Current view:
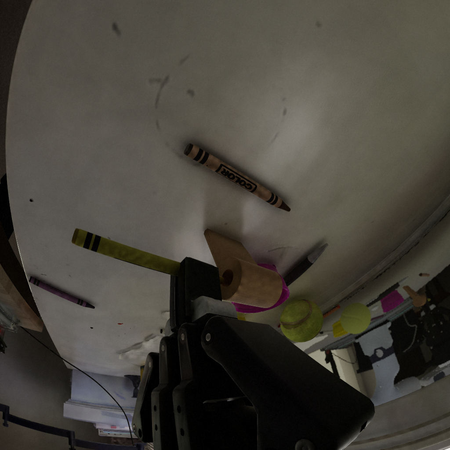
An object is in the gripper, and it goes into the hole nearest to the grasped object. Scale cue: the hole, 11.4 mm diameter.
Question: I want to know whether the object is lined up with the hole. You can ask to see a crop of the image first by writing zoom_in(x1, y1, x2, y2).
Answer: zoom_in(180, 230, 280, 330)
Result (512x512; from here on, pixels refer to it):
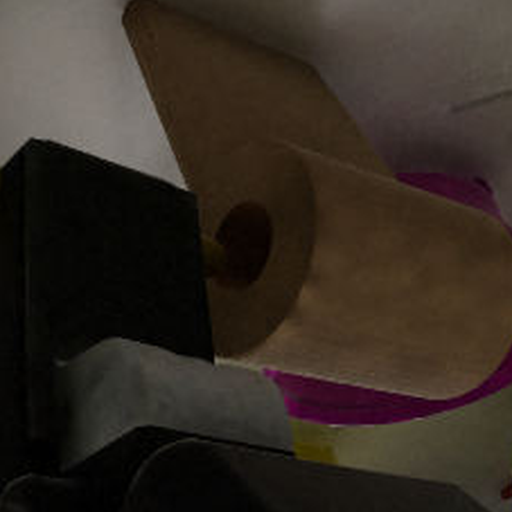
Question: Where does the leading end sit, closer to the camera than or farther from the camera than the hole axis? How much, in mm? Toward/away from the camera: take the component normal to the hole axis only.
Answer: Farther, 2.6 mm
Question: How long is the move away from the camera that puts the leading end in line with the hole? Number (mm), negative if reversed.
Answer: -2.6
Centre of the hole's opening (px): (240, 246)
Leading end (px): (216, 261)
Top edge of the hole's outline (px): (254, 200)
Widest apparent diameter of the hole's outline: 95 px
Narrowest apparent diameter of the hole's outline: 57 px
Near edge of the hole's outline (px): (269, 254)
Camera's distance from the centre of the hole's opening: 13.8 cm
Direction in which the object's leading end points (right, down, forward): [0.78, 0.33, 0.53]
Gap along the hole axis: 1.0 mm
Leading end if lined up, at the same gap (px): (234, 244)
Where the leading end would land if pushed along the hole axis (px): (222, 263)
